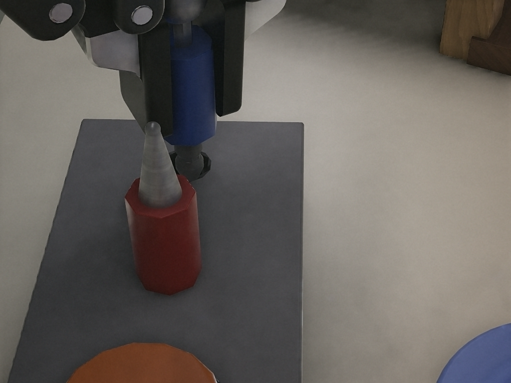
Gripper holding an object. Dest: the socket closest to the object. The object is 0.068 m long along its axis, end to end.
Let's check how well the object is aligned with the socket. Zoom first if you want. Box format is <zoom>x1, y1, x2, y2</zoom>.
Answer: <zoom>120, 80, 300, 260</zoom>
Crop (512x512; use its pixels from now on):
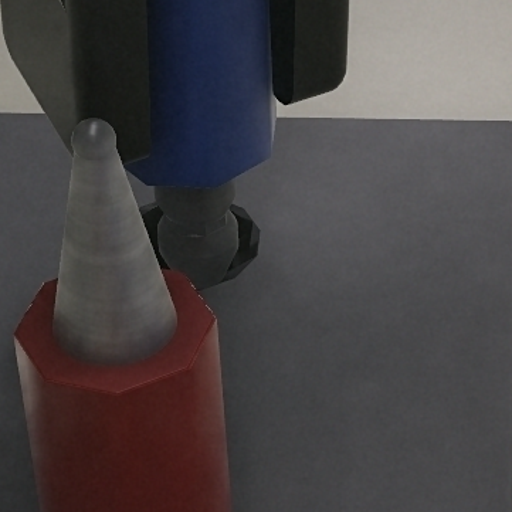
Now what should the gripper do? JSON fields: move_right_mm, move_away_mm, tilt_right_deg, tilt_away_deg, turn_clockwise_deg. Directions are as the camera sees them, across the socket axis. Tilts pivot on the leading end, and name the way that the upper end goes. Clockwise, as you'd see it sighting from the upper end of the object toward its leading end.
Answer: {"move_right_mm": -1.1, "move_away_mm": 8.8, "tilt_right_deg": -1, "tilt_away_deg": 0, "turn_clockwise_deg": 0}
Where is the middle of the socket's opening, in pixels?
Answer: (187, 241)
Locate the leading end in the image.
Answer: (200, 274)
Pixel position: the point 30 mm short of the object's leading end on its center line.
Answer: (183, 35)
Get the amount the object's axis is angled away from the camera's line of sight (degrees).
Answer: 48°
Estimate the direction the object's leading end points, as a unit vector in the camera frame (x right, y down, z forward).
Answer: [0.00, 0.73, 0.68]
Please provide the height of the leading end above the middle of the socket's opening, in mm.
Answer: 3.2 mm
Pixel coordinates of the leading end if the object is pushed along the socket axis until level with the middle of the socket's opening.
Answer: (202, 297)
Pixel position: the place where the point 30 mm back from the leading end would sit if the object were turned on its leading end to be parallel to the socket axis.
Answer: (180, 34)
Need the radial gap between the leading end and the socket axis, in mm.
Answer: 8.8 mm
